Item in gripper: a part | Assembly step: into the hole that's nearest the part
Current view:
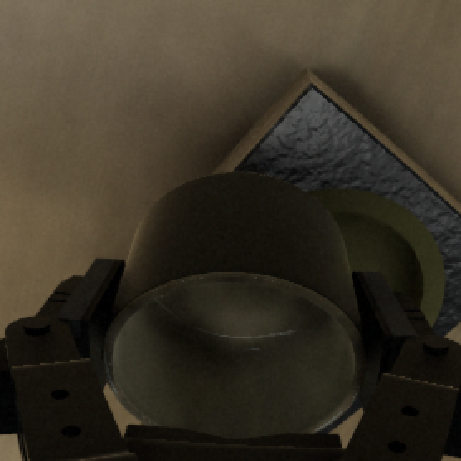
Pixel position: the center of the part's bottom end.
(238, 262)

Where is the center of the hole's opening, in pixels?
(330, 298)

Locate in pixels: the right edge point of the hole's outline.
(423, 287)

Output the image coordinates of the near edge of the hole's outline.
(325, 211)

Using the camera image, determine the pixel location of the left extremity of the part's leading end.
(134, 269)

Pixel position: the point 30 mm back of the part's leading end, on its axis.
(234, 346)

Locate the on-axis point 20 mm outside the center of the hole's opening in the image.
(337, 336)

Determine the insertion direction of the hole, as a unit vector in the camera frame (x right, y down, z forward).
[0.05, -0.39, 0.92]

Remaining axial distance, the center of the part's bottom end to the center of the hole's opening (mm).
20.2 mm

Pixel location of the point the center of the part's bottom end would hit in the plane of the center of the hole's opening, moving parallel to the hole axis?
(240, 228)

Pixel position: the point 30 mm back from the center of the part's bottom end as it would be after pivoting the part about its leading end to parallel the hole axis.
(235, 330)

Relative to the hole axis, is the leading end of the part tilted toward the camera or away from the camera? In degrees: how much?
toward, 9.0 degrees

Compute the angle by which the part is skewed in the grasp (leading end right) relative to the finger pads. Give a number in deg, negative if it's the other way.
+0.1

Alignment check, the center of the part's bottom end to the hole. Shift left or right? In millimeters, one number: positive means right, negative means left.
+24.6

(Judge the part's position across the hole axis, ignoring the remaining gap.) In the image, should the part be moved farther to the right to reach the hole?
Yes

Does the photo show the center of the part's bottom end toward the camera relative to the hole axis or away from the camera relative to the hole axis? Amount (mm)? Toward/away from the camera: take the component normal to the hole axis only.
toward, 26.3 mm

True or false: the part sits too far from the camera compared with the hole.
False

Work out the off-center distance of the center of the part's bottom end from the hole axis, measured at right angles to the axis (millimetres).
36.0 mm
